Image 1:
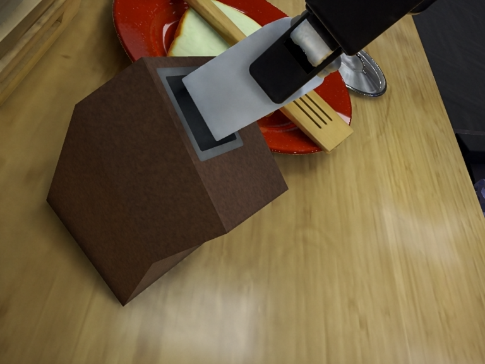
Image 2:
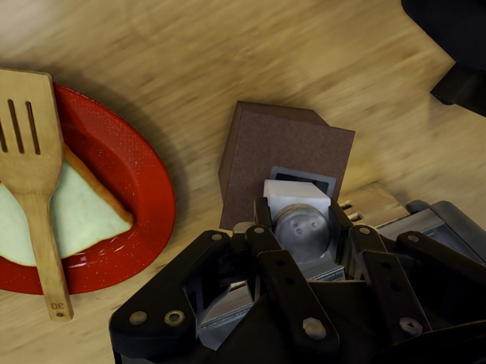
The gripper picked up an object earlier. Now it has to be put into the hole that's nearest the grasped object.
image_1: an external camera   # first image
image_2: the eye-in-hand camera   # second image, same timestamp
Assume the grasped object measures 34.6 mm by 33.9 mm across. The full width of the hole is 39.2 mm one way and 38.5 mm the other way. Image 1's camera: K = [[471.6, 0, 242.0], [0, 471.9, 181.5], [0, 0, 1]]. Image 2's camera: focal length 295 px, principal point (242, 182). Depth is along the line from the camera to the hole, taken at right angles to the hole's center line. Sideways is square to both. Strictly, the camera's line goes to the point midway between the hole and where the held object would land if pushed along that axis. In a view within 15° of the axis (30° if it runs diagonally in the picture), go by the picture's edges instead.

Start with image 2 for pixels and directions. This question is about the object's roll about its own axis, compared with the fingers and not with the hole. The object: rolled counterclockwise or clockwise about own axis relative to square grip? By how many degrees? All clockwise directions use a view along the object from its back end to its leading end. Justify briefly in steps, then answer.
Across its leading end, its midline runs from (262, 202) to (309, 205)
Square in the fingers, that would run from (262, 203) to (309, 205)
So it's rolled about 2° clockwise
So: 2° clockwise
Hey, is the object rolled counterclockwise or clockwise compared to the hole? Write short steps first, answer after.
Across its leading end, its midline runs from (262, 202) to (309, 205)
Matched to the hole, that would run from (263, 199) to (309, 208)
So it's rolled about 7° counterclockwise
So: counterclockwise
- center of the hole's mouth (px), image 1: (203, 110)
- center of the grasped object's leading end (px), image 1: (212, 104)
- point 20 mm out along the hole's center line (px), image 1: (234, 91)
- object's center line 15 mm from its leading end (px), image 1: (235, 90)
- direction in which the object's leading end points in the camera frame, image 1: [-0.79, 0.37, 0.48]
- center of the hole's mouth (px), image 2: (297, 203)
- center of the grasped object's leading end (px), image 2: (286, 204)
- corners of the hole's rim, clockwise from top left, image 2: (276, 172), (329, 182), (316, 233), (265, 223)
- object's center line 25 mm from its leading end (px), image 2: (290, 213)
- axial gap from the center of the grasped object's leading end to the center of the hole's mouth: 2.0 mm
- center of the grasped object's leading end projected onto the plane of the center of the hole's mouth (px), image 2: (285, 203)
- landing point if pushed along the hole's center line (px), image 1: (210, 105)
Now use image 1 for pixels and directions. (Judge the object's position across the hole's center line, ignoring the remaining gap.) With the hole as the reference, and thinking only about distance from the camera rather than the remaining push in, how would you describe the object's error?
Further from the camera than the target
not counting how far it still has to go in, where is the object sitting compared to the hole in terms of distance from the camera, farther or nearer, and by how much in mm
farther, 8.0 mm
